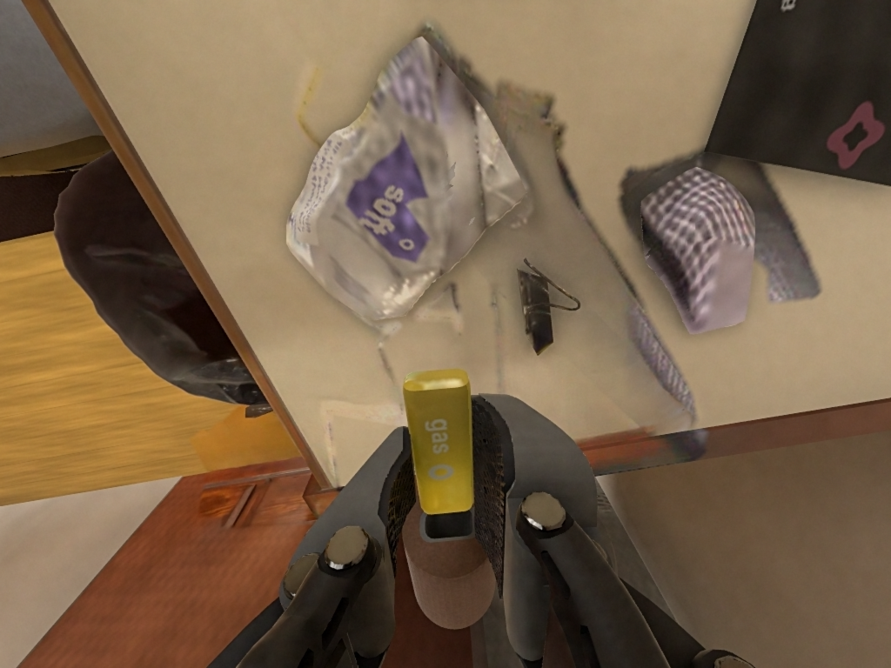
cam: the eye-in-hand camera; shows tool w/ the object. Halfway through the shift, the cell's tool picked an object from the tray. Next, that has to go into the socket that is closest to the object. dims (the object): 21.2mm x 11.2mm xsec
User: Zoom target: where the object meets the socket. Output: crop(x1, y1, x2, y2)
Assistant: crop(270, 290, 620, 640)
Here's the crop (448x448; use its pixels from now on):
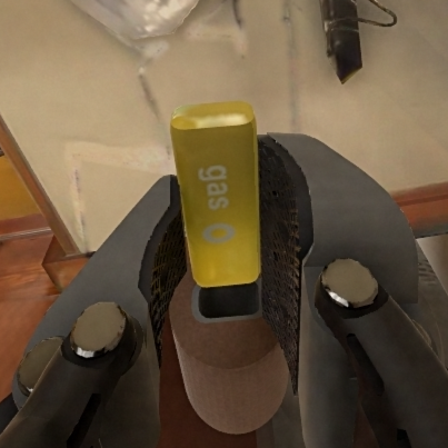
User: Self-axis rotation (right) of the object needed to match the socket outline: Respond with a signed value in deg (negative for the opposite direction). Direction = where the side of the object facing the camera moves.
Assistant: -0.4
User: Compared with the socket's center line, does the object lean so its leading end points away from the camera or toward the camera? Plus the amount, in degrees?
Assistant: Toward, 0.4°
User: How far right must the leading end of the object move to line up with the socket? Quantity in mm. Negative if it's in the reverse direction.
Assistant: 0.0
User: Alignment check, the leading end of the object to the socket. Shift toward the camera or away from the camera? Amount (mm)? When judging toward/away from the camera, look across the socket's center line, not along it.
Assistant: Away, 6.6 mm
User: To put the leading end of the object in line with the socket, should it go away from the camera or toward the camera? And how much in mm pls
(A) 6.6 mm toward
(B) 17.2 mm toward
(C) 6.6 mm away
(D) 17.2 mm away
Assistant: C
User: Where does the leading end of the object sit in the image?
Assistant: [226, 271]
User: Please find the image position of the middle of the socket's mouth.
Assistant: [229, 298]
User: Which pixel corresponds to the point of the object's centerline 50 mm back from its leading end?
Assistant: [215, 147]
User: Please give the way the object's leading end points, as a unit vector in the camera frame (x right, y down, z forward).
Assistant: [0.06, 0.89, 0.44]
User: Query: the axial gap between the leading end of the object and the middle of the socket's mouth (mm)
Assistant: 25.6 mm
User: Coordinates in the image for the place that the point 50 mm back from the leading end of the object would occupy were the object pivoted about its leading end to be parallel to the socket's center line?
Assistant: [215, 148]
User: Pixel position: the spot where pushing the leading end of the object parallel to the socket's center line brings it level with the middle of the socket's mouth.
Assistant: [231, 317]
